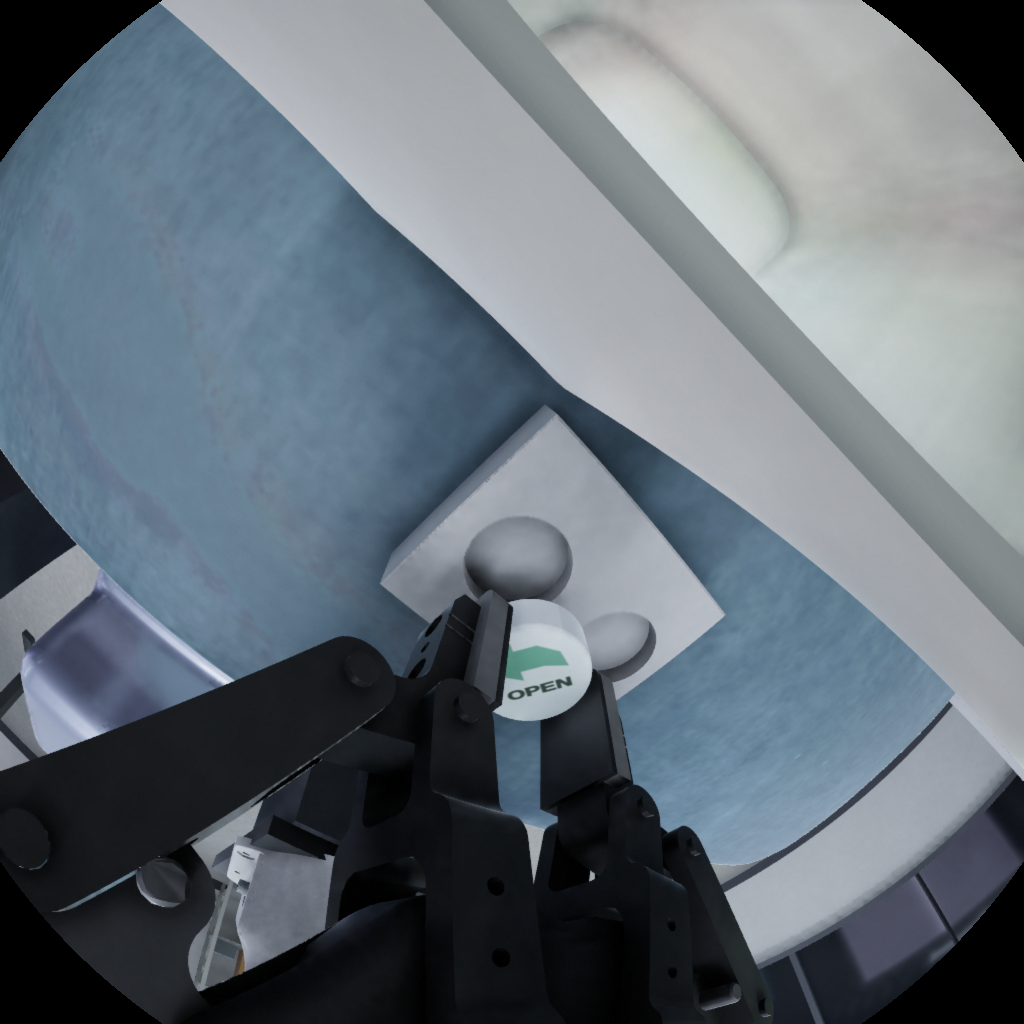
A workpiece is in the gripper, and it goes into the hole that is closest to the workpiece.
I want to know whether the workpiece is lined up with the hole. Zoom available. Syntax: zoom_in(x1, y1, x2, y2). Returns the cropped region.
zoom_in(370, 480, 680, 790)
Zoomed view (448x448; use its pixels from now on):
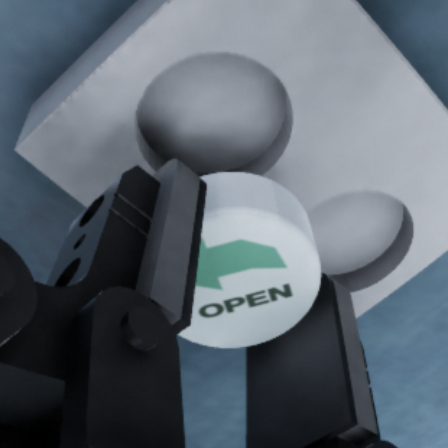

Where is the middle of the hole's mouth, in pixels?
(214, 126)

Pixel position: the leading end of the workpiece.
(229, 243)

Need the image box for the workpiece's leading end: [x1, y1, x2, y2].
[146, 171, 310, 306]

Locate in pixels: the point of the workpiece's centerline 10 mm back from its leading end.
(232, 273)

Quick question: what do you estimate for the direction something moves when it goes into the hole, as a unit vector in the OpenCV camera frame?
[-0.07, -0.35, 0.93]

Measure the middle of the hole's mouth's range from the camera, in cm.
13.7 cm

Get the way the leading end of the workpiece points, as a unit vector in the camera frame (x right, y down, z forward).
[-0.01, -0.26, 0.96]

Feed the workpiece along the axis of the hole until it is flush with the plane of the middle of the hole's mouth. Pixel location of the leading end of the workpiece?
(217, 171)

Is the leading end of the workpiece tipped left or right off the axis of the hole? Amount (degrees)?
2° right

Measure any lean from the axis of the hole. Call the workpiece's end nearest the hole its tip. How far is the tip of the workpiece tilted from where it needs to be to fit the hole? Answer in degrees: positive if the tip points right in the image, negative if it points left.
+2°

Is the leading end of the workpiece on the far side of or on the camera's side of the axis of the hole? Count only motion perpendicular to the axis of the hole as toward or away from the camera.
far side

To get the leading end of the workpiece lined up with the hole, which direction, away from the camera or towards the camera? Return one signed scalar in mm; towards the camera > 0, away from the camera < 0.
12.0

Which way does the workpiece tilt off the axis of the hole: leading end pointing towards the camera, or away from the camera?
away
